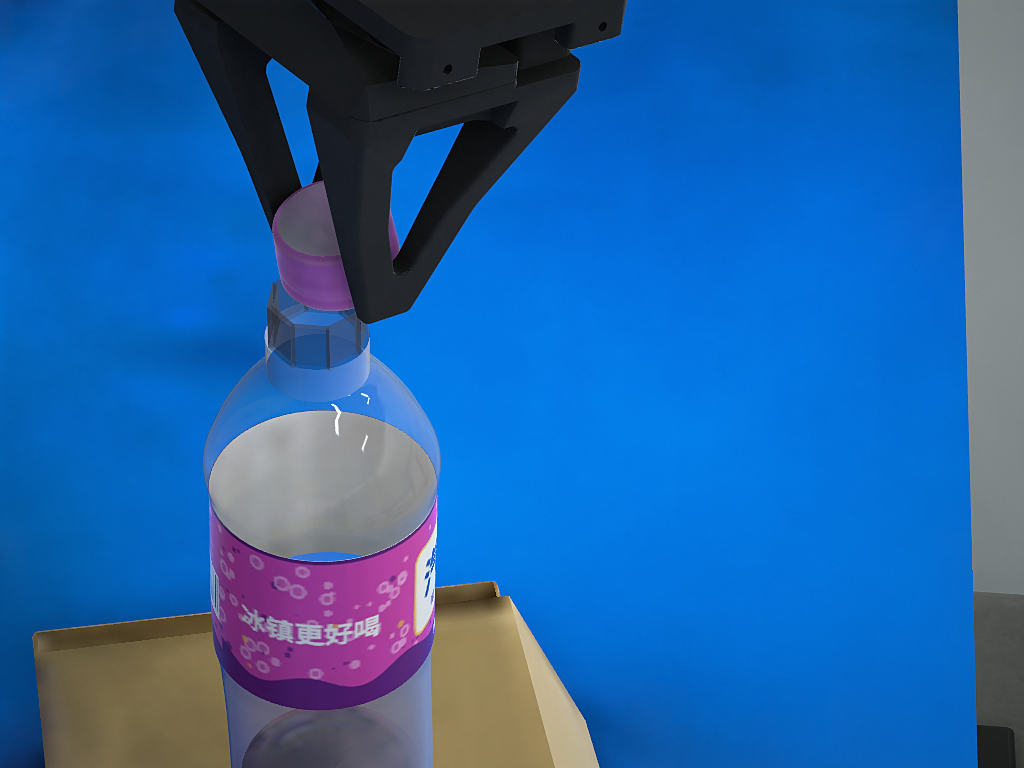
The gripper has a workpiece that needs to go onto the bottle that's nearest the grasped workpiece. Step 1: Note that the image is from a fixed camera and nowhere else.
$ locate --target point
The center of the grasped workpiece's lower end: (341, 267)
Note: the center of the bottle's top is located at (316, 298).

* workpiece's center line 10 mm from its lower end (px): (335, 238)
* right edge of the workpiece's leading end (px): (401, 260)
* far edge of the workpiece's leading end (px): (339, 224)
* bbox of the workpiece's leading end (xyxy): [280, 224, 401, 311]
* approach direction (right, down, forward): [-0.02, 0.75, 0.66]
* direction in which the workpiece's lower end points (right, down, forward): [0.11, 0.67, 0.73]
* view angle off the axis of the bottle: 50°

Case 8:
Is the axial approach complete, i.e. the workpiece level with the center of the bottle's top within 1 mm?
no
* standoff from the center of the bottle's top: 6.2 mm
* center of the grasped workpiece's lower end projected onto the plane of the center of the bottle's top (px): (341, 286)
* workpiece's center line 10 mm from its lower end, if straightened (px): (340, 235)

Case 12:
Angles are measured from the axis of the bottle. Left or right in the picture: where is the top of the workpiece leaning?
Left

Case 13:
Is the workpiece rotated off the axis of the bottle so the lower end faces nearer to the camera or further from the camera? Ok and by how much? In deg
6° further

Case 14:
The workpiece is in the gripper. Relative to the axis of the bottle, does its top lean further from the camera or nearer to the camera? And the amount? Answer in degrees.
6° nearer

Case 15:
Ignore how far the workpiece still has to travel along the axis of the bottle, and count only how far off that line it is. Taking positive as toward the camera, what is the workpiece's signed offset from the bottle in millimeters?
-4.4 mm
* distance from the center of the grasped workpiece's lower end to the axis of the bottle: 7.6 mm
